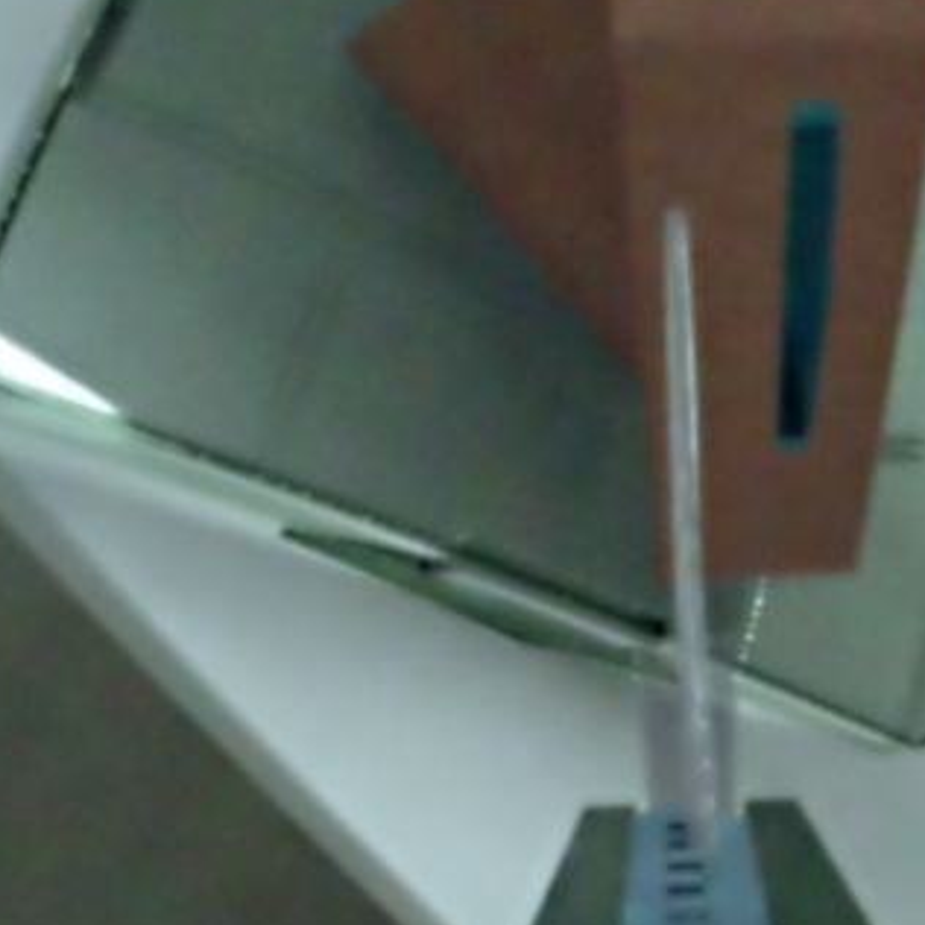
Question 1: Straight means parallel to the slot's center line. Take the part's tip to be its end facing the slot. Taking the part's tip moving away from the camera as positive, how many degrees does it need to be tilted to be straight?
-10°
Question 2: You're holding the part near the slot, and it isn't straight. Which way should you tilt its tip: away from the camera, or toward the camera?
toward
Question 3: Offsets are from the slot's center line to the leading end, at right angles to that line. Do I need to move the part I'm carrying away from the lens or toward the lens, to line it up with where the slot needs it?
I need to move it away from the lens.
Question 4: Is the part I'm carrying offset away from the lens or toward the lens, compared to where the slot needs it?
It's offset toward the lens.
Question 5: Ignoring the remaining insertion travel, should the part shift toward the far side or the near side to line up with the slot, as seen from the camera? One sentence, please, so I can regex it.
It should shift toward the far side.
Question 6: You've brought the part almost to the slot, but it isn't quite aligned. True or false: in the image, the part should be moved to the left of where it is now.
False
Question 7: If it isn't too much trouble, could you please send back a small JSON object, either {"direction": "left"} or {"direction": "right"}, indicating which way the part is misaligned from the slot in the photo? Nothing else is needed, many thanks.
{"direction": "left"}
